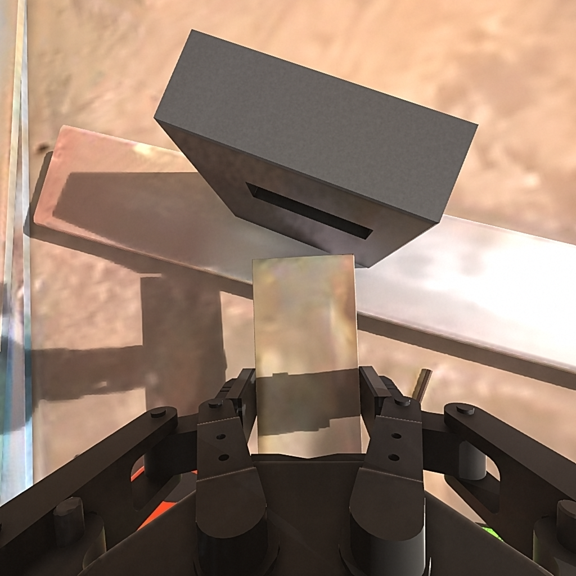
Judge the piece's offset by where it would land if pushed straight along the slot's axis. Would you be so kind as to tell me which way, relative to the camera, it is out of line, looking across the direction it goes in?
Away from the camera
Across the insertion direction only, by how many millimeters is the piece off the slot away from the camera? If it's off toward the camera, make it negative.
+24.4 mm
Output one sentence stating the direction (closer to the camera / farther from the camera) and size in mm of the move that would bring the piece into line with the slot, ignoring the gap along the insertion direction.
Move it 24.4 mm closer to the camera.
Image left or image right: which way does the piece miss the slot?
Image right
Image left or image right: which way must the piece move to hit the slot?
Image left
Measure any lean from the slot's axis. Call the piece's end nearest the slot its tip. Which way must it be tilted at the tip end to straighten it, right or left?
right
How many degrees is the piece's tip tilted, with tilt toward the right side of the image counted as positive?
-25°
